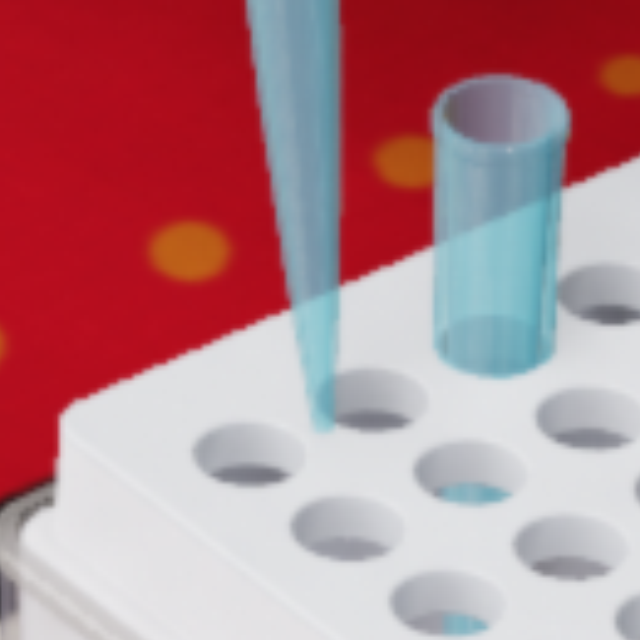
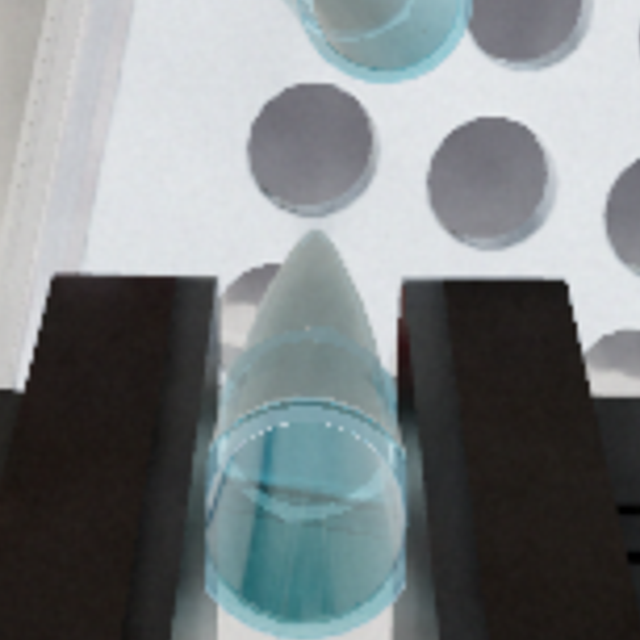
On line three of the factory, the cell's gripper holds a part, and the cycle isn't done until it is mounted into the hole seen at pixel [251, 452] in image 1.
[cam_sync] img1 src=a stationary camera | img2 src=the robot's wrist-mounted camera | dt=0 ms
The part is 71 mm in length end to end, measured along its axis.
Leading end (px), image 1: (323, 428)
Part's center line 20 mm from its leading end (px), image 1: (305, 173)
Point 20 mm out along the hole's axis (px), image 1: (255, 206)
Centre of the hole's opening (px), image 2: (277, 328)
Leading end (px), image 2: (315, 241)
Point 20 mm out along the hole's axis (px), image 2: (309, 394)
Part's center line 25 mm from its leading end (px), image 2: (312, 316)
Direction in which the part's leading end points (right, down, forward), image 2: [-0.02, 0.00, 1.00]
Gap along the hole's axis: 0.0003 m
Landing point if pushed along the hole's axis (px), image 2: (314, 240)
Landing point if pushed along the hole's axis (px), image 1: (323, 432)
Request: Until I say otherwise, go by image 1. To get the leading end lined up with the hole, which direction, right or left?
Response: Left
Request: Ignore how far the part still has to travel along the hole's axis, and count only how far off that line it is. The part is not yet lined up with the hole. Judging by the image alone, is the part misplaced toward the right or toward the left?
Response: Toward the right
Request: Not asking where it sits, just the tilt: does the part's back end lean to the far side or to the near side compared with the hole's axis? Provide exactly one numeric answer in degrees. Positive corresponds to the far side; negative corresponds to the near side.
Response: 4
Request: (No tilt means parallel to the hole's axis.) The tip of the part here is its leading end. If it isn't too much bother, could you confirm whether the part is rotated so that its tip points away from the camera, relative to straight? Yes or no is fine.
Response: No
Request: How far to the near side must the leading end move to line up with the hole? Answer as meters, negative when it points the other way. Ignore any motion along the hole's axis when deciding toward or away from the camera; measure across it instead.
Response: 0.0025
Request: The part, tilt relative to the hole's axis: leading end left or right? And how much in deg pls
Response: 4° right
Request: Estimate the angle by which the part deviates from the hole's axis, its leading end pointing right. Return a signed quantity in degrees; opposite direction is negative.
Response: 4
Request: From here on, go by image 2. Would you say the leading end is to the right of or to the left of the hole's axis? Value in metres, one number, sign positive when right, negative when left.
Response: 0.0021
